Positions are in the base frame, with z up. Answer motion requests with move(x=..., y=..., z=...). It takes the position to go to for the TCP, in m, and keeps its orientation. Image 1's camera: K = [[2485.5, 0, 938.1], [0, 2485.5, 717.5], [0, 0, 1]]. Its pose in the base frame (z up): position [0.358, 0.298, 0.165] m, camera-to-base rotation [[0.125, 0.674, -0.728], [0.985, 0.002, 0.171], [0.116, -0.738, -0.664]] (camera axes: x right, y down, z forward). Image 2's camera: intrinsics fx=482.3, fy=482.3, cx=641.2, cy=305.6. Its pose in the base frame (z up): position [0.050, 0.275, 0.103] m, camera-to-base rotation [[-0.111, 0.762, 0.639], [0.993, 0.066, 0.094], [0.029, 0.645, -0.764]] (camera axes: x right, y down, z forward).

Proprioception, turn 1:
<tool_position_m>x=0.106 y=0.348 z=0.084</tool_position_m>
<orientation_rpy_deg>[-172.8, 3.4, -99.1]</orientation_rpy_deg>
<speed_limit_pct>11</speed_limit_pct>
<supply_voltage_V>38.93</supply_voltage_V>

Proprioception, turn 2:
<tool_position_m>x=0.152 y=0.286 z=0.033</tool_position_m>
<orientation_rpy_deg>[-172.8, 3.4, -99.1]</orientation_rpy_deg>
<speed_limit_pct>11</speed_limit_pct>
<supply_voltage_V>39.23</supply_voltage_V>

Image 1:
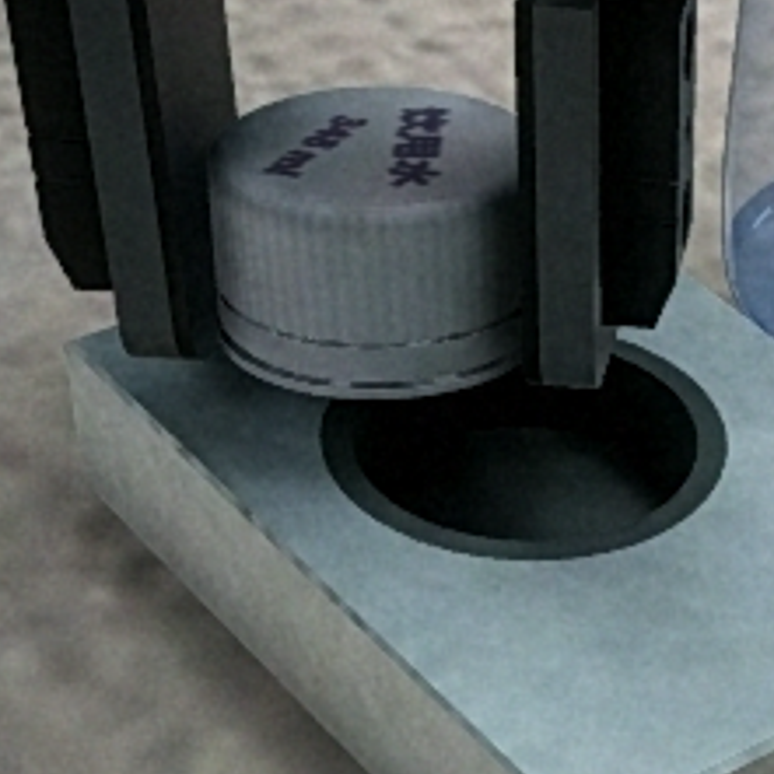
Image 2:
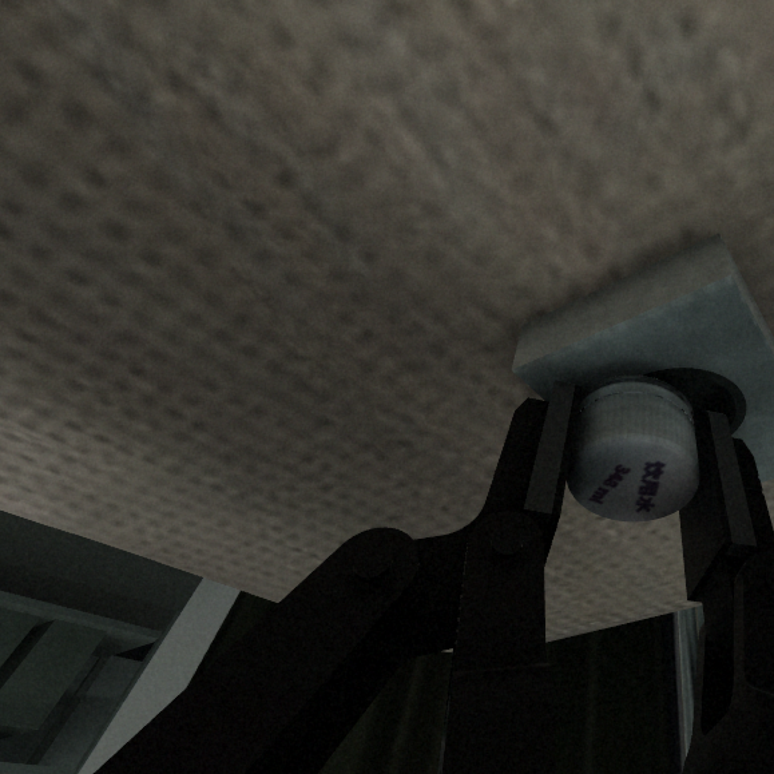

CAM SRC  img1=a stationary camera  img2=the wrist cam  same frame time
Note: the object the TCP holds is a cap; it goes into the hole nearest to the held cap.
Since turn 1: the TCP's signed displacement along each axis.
x=0.046 y=-0.062 z=-0.051
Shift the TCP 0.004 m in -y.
move(x=0.152, y=0.282, z=0.033)
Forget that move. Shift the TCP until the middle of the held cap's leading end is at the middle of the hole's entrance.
move(x=0.159, y=0.299, z=0.025)
